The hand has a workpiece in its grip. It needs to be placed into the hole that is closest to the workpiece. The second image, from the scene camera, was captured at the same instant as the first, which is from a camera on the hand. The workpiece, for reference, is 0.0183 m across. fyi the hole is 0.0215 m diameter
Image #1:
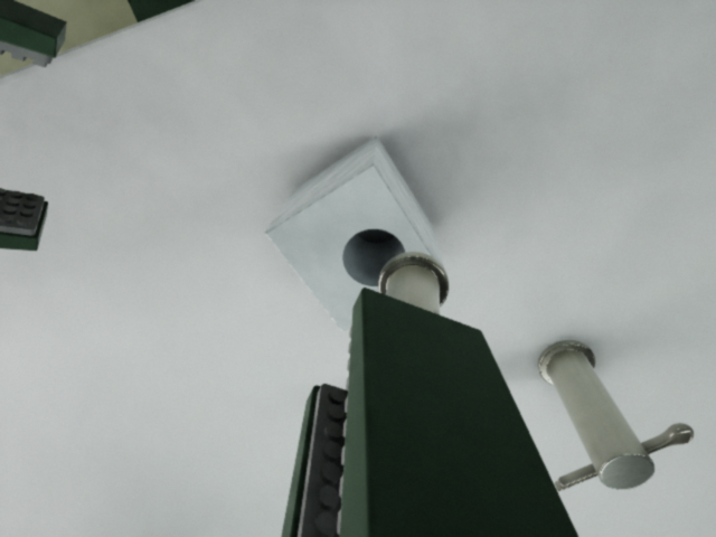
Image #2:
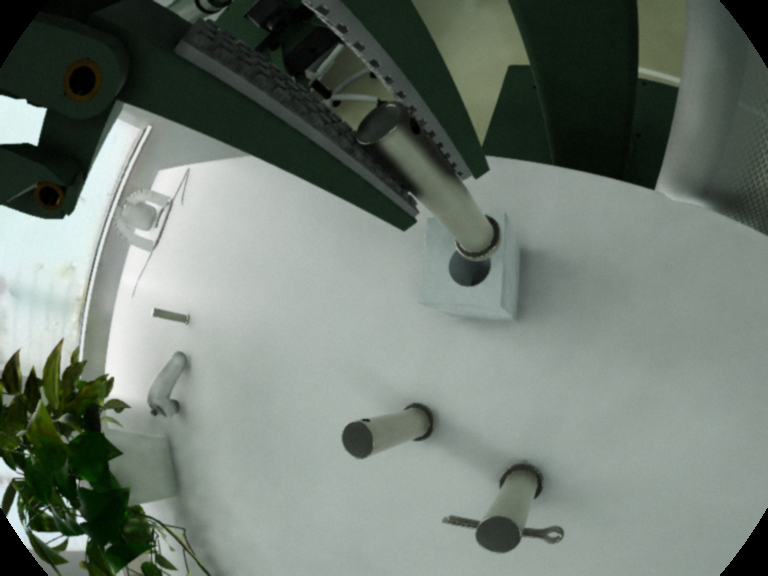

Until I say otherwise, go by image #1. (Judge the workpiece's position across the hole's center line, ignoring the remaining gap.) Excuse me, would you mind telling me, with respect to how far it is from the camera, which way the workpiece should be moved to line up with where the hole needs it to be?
Farther from the camera
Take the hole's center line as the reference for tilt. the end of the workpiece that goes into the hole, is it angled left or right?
right
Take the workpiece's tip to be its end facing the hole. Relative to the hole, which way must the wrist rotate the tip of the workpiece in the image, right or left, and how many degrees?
Left, 5 degrees
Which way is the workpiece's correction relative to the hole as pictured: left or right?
Left
